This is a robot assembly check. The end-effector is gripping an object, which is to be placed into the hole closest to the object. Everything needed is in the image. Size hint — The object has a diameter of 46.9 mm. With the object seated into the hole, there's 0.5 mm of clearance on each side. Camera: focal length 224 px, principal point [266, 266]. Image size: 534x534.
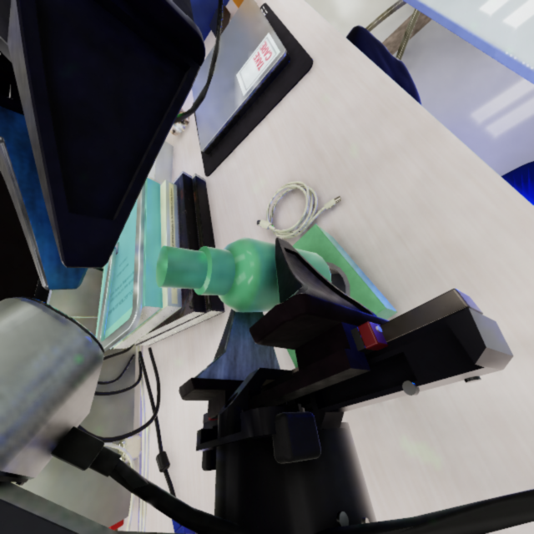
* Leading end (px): [307, 281]
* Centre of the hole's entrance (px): [319, 291]
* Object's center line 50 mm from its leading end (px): [259, 276]
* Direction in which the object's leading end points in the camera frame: [0.77, 0.11, 0.62]
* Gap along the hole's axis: 25 mm
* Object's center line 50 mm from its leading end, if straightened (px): [269, 267]
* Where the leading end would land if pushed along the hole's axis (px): [321, 286]
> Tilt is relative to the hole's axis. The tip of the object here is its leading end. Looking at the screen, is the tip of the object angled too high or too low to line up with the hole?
Too high
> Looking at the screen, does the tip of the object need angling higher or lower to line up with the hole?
Lower
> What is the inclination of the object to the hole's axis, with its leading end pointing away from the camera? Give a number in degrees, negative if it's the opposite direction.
-8.7
